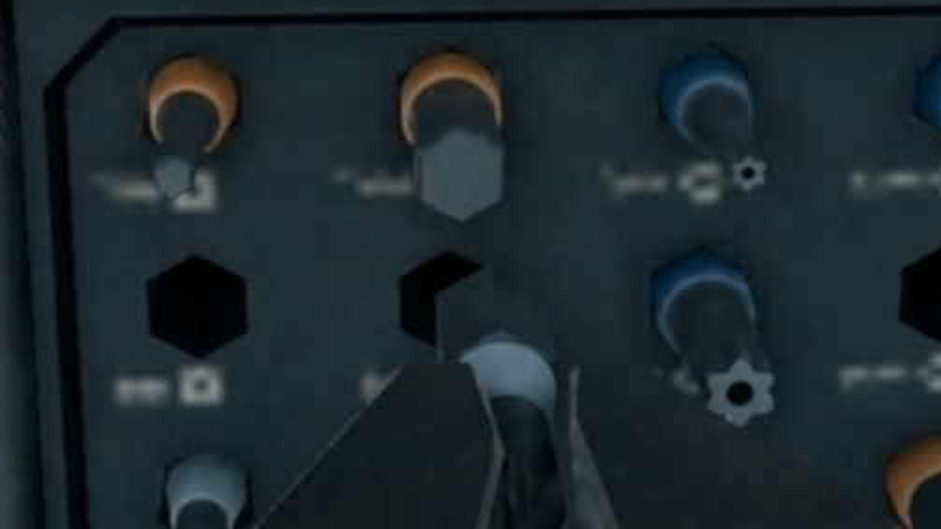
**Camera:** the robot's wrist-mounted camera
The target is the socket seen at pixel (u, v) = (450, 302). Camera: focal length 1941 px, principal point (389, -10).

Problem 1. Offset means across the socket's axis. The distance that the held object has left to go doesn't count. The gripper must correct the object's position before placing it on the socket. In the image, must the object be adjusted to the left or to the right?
To the left

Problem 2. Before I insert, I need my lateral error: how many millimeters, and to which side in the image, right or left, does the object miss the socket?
2 mm, right

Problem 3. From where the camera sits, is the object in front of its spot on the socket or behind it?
in front

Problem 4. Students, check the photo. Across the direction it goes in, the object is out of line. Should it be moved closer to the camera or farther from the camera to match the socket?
Farther
